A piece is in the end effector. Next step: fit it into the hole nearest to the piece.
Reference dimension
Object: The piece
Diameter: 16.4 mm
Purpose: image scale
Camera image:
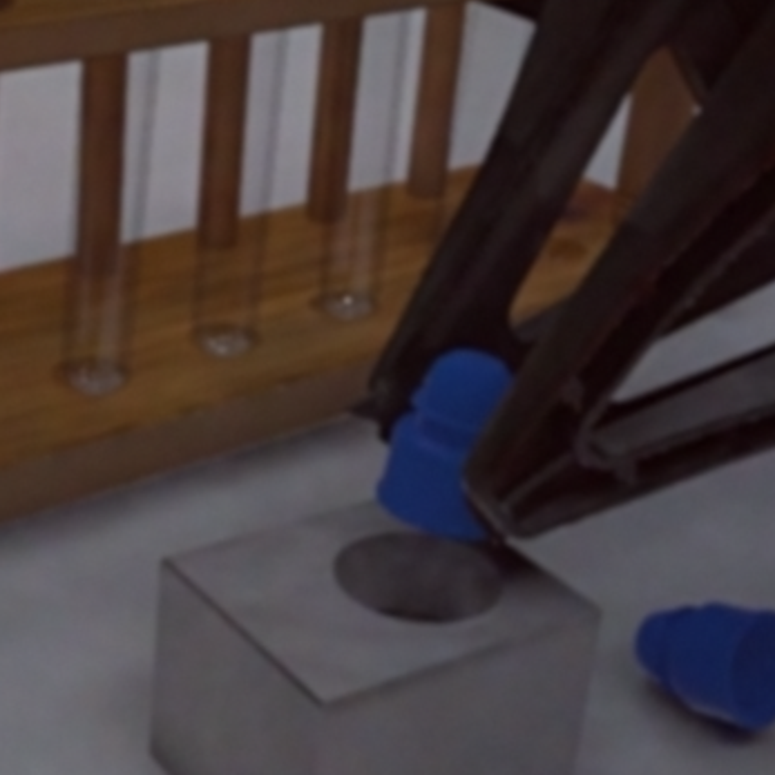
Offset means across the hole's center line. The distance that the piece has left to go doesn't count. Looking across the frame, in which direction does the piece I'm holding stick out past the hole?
To the right.

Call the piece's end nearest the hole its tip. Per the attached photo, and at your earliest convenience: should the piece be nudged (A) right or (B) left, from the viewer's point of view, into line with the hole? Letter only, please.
B

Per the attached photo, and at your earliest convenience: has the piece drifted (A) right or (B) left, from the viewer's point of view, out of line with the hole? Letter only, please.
A

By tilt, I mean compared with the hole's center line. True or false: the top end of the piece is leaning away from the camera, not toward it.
True

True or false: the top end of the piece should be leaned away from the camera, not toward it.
False

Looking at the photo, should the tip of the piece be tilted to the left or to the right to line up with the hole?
To the right.

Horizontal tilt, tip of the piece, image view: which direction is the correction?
Right

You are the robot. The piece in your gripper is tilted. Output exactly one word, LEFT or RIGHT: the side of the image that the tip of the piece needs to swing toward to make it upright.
RIGHT

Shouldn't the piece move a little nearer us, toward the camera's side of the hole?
Yes
